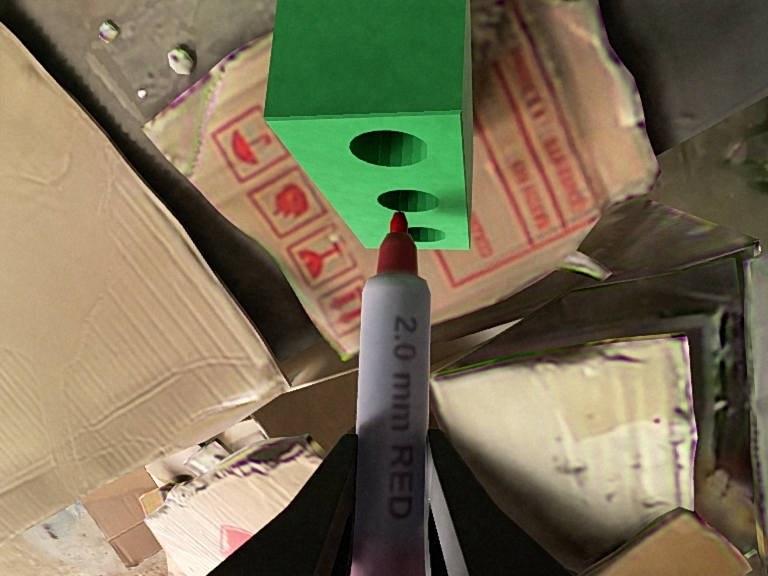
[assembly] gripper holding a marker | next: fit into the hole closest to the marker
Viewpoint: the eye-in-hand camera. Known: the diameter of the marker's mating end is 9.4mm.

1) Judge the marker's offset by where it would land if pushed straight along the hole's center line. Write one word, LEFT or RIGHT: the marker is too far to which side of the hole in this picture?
LEFT
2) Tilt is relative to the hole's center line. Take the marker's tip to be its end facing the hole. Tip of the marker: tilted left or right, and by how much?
Left by 2°
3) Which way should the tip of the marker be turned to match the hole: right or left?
Right
